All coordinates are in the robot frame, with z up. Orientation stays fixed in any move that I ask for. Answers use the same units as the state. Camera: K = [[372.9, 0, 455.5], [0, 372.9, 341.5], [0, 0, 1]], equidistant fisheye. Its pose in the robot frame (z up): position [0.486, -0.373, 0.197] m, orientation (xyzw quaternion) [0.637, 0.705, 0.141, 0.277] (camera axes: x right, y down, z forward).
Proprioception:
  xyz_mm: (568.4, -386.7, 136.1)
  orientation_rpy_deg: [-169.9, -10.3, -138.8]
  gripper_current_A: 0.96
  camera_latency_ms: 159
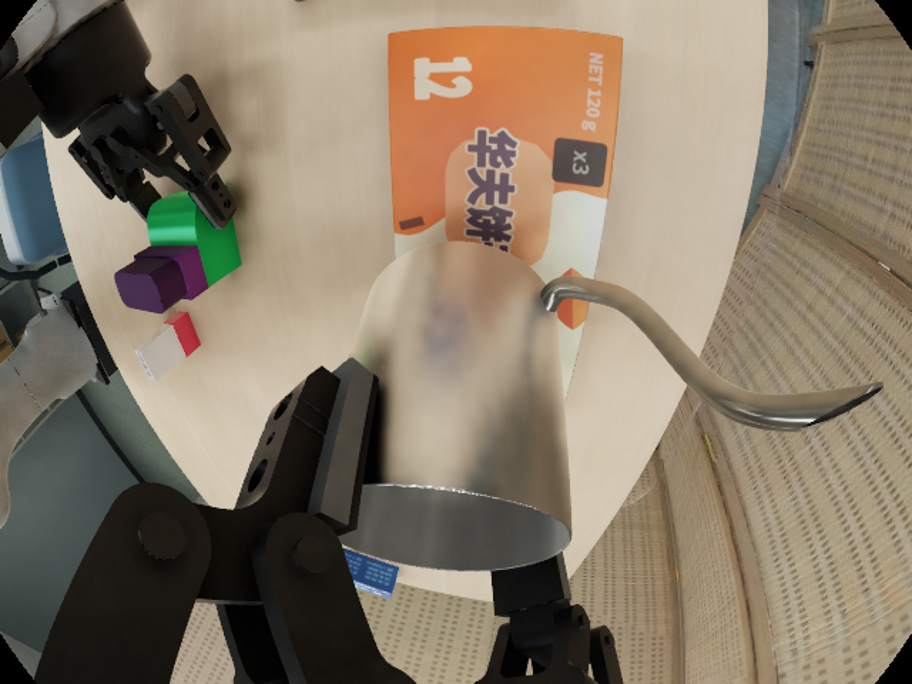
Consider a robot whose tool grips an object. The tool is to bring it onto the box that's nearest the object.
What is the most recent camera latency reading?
159 ms
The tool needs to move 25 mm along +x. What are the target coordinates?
(593.4, -386.7, 136.1)
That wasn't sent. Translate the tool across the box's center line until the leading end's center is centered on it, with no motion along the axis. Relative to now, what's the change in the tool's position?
(0.4, 7.7, 0.0)
